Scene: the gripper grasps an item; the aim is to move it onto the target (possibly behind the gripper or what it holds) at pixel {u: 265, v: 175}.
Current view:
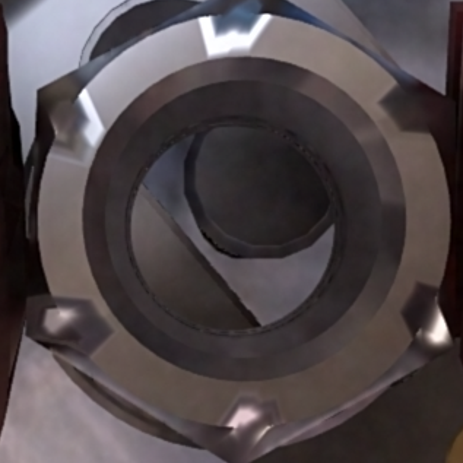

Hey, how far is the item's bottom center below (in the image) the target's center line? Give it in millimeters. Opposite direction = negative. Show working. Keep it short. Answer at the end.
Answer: Bottom at (232, 227), target at (265, 175)
Gap along the axis ≈ 15.5 mm
Pushed straight on, it lands at (229, 232)
Its miss has a component of 56.9 px down in the image
Scale that way ≈ 11.38 px/mm
Offset = 56.9 / 11.38 = 5.0 mm
Answer: 5.0

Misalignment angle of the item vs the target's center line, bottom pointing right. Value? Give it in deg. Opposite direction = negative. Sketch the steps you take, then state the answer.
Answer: Bottom at (232, 227)
20 mm back along its center line: (241, 219)
If it were straight, that would be at (237, 218)
The difference has a component of 3.8 px right
At about 17.23 px/mm, that's 3.8 / 17.23 = 0.2 mm
Its tail end leans asin(0.2 / 20) = 1° that way, so its bottom points left
Answer: -1
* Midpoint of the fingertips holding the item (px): (235, 147)
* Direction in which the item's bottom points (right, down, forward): [-0.01, 0.12, 0.99]
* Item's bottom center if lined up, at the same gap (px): (274, 160)
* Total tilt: 1°
